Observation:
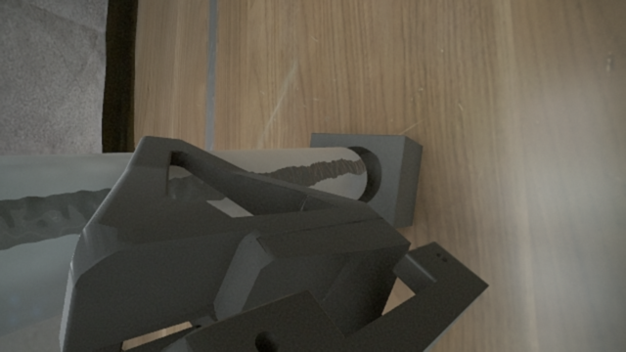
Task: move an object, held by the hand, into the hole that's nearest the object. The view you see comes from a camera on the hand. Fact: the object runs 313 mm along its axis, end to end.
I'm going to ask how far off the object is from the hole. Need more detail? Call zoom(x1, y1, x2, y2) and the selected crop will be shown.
zoom(170, 60, 450, 340)
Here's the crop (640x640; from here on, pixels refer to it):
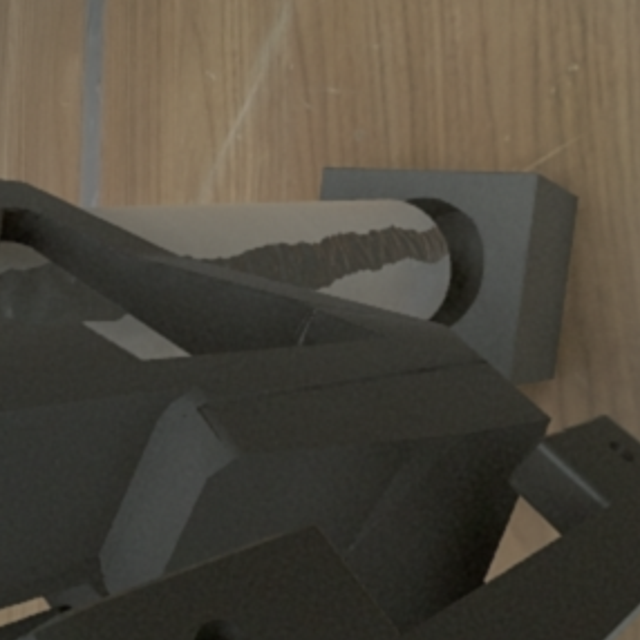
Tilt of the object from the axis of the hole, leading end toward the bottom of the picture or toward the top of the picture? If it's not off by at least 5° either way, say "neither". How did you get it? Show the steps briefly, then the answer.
Leading end at [388, 266]
50 mm back along its center line: [303, 283]
If it were straight, that would be at [299, 251]
The difference has a component of 30.3 px toward the bottom of the picture
At about 3.56 px/mm, that's 30.3 / 3.56 = 8.5 mm
Its back end leans asin(8.5 / 50) = 10° that way, so its leading end points toward the top of the picture
=> up
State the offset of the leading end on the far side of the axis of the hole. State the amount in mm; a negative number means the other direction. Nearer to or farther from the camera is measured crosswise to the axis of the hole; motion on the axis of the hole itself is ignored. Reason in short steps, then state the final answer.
Leading end at [388, 266], hole at [417, 266]
Gap along the axis ≈ 4.7 mm
Pushed straight in, it lands at [395, 267]
Its miss has a component of 20.8 px to the far side
Scale that way ≈ 2.57 px/mm
Offset = 20.8 / 2.57 = 8.1 mm
=> 8.1
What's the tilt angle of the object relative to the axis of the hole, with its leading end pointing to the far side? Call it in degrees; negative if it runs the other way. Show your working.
Leading end at [388, 266]
50 mm back along its center line: [303, 283]
If it were straight, that would be at [299, 251]
The difference has a component of 7.4 px to the near side
At about 2.83 px/mm, that's 7.4 / 2.83 = 2.6 mm
Its back end leans asin(2.6 / 50) = 3° that way, so its leading end points to the far side
=> 3
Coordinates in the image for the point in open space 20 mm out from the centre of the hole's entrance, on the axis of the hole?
[387, 261]
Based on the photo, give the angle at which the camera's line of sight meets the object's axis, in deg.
29
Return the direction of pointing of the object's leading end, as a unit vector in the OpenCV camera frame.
[0.55, -0.09, 0.83]
